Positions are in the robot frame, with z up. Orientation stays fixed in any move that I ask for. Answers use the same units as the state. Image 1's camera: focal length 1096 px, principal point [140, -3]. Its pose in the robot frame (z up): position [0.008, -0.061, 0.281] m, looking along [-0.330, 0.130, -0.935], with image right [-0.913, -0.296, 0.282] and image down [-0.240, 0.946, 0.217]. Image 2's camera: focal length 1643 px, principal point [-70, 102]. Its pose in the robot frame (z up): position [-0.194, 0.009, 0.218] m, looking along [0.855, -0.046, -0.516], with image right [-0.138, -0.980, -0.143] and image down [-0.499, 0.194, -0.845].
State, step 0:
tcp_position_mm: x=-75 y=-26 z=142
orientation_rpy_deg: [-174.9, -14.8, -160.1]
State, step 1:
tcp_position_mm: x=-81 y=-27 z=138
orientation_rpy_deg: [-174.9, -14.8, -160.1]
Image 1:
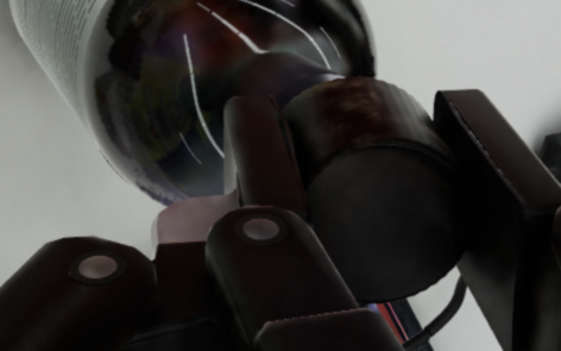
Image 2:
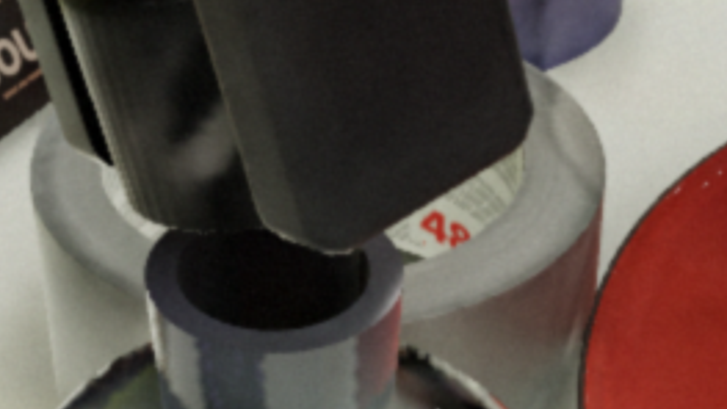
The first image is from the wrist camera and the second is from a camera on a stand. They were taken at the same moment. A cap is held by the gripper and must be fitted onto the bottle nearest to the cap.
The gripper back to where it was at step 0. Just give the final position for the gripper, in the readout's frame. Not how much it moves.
x=-75 y=-26 z=142
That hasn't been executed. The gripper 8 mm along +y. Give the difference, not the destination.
x=0 y=8 z=0
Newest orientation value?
[-174.9, -14.8, -160.1]
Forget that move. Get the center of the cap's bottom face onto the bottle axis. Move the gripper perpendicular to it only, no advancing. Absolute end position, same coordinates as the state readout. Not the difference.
x=-82 y=-26 z=138
